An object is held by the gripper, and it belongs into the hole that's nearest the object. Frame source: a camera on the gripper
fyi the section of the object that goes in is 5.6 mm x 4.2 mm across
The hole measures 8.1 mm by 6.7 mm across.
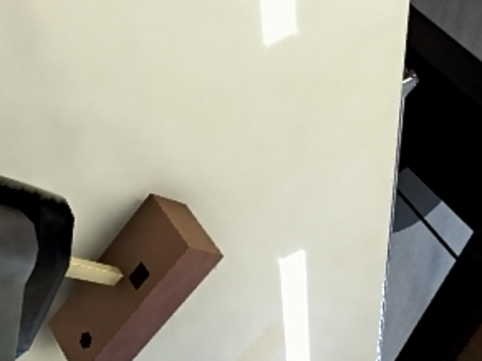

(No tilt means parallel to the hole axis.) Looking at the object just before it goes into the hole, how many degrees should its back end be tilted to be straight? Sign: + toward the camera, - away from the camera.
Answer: -12°

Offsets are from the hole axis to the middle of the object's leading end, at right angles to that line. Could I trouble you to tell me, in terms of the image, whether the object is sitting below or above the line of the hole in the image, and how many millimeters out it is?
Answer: Below, 2 mm

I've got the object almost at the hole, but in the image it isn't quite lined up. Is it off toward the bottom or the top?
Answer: bottom

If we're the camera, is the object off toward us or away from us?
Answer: away from us

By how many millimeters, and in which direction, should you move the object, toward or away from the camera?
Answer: 10 mm toward the camera

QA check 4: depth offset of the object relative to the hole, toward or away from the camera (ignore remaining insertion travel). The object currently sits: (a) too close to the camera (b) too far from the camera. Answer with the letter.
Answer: b
